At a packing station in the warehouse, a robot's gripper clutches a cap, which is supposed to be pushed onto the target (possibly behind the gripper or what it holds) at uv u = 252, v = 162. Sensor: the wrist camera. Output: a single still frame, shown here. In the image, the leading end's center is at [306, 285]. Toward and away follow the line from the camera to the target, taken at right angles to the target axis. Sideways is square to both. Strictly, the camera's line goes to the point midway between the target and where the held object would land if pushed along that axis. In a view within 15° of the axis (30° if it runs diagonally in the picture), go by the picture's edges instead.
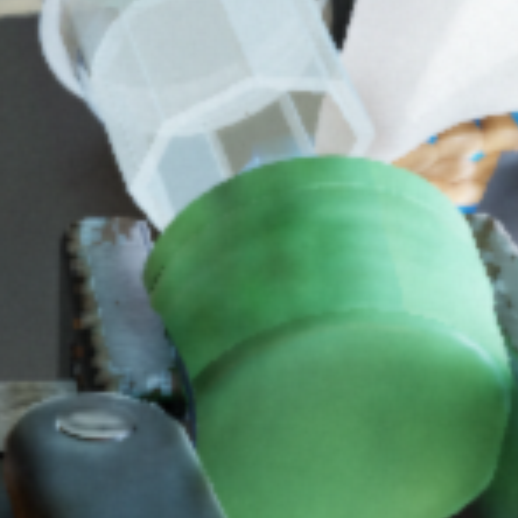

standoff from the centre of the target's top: 13.9 mm
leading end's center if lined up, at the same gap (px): [305, 289]
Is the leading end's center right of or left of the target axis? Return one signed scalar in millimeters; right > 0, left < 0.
+0.2
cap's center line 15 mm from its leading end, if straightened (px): [370, 441]
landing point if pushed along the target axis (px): [252, 158]
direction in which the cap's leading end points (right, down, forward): [0.03, -0.66, 0.75]
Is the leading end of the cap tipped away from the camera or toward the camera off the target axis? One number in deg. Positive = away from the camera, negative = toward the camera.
+13.1
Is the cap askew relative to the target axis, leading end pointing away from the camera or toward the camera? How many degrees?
away, 13.1°
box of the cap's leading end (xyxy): [140, 153, 476, 404]
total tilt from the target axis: 14.6°
